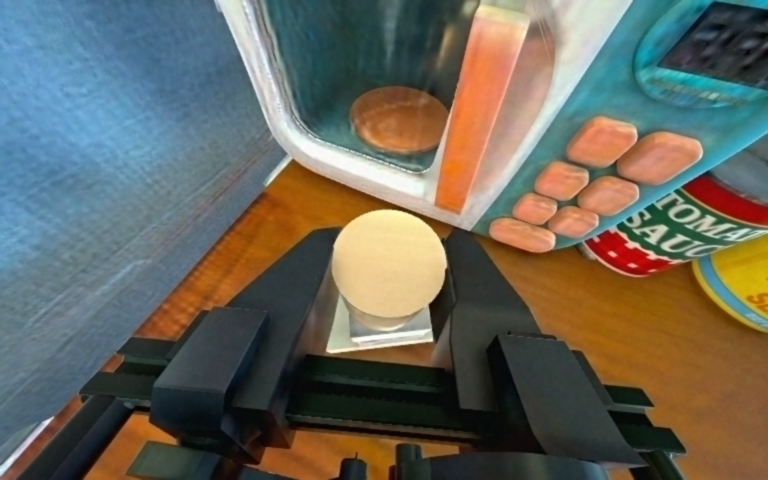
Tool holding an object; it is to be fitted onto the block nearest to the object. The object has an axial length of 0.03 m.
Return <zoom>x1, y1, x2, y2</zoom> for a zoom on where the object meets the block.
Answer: <zoom>300, 220, 480, 400</zoom>
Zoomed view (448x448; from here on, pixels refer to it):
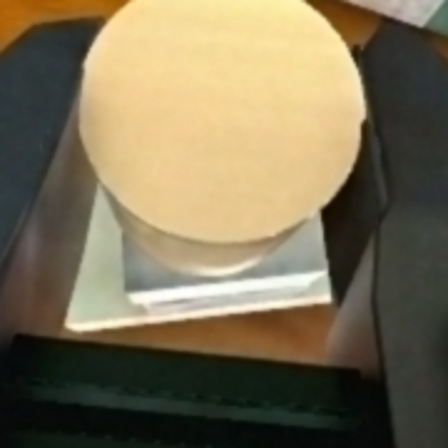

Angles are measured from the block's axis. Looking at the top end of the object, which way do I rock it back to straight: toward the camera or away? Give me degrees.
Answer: Away from the camera, 2°

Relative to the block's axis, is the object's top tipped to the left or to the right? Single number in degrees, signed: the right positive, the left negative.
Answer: 1

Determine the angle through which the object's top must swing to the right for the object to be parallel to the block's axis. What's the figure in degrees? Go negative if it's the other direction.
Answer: -1

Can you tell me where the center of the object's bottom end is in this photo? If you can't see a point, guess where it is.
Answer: (206, 169)

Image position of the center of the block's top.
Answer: (217, 183)

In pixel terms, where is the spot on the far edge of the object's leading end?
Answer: (226, 79)

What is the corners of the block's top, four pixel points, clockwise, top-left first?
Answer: (115, 105), (296, 91), (332, 271), (123, 295)

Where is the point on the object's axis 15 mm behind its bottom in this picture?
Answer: (213, 138)

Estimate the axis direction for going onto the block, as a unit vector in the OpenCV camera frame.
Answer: [-0.05, 0.48, 0.88]

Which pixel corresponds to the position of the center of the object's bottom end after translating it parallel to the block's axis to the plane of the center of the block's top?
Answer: (204, 183)
